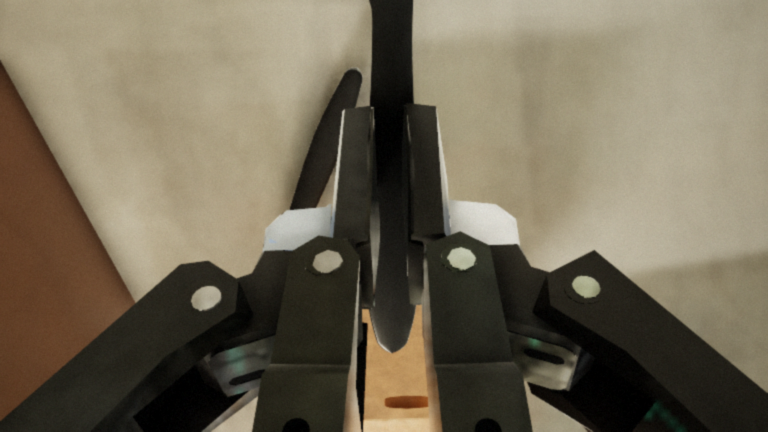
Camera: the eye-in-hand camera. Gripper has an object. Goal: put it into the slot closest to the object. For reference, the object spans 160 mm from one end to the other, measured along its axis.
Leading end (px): (392, 349)
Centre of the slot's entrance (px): (408, 402)
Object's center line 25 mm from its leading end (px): (391, 278)
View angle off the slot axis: 40.8°
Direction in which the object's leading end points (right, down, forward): [0.02, 0.84, 0.55]
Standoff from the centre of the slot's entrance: 30.5 mm
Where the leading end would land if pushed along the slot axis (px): (395, 423)
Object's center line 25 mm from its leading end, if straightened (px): (389, 278)

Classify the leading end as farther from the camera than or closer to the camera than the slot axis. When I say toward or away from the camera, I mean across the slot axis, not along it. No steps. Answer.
Closer

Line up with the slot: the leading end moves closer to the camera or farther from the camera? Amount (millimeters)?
8.0 mm farther

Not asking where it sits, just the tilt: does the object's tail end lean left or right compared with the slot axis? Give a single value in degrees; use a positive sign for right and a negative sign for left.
1.1

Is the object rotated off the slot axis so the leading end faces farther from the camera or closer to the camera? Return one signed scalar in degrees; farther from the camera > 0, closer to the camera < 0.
0.0

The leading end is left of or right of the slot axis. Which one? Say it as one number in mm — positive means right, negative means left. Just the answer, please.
-4.3

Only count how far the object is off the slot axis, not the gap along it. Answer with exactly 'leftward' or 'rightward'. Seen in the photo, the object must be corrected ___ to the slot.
rightward
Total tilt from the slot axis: 1.1°
